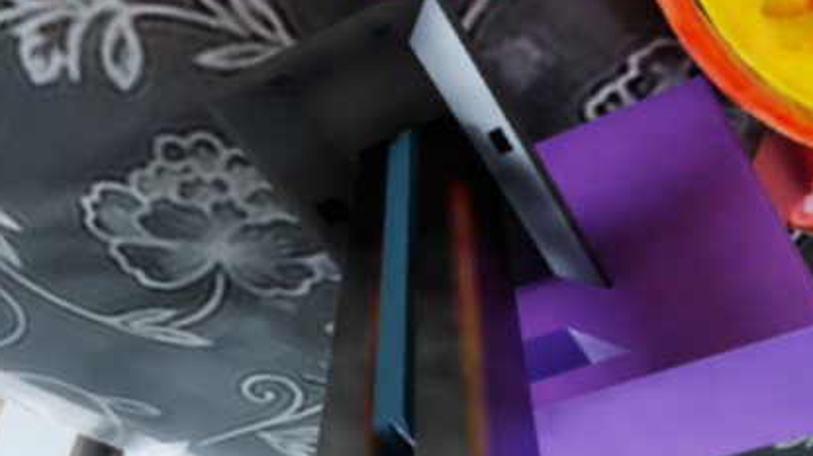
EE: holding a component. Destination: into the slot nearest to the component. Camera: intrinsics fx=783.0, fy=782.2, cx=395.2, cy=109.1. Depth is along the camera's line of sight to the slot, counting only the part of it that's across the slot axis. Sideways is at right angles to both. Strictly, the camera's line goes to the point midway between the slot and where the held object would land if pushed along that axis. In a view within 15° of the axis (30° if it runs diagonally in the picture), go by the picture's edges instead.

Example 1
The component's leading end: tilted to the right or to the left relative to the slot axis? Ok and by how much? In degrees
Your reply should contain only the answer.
Left, 1 degree
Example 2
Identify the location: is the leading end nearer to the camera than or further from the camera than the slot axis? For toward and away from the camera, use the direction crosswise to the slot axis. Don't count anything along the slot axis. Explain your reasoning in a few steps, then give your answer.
Leading end at (506, 304), slot at (513, 366)
Gap along the axis ≈ 2.6 mm
Pushed straight in, it lands at (512, 313)
Its miss has a component of 42.2 px further from the camera
Scale that way ≈ 4.17 px/mm
Offset = 42.2 / 4.17 = 10.1 mm
So: Further
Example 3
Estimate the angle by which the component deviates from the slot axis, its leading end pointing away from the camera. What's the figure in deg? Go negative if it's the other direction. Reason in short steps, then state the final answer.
If it were straight, the component would be seen about 46° from end-on
It's seen about 46° from end-on
Its rear end leans 46 - 46 = 0°
So: 0
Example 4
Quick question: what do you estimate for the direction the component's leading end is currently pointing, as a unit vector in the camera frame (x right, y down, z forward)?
[0.50, 0.73, 0.46]
